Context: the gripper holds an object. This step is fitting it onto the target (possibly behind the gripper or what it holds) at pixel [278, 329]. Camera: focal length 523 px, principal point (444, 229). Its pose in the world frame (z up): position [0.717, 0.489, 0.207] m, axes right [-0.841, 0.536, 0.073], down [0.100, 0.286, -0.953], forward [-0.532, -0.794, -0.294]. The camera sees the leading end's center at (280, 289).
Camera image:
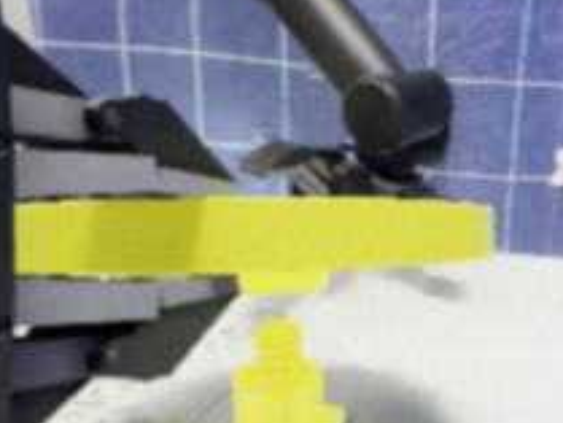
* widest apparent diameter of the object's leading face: 95 px
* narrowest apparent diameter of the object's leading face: 8 px
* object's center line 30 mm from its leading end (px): (280, 222)
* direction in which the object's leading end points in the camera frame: [0.02, 1.00, -0.02]
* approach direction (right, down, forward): [-0.07, 0.95, 0.29]
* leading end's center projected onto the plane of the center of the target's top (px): (281, 328)
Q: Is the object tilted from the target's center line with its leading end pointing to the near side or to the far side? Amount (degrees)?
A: near side, 19°
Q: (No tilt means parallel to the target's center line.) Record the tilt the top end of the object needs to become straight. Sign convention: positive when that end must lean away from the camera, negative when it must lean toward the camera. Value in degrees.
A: -19°
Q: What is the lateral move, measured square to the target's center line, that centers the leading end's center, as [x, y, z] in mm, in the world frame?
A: [1.6, -0.4, 0.0]
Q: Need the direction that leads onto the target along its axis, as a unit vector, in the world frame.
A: [0.00, 0.00, -1.00]
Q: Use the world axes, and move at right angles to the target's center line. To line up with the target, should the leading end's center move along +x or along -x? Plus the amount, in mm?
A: +x, 1.6 mm
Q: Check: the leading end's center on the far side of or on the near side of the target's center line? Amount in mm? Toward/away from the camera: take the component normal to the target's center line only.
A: Hard to tell from this view: somewhere between 2.0 mm to the near side and 9.0 mm to the far side. A closer look or another angle would help.
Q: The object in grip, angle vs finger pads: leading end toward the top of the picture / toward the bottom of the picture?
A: down
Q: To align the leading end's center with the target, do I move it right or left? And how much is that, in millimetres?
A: left, 1.7 mm
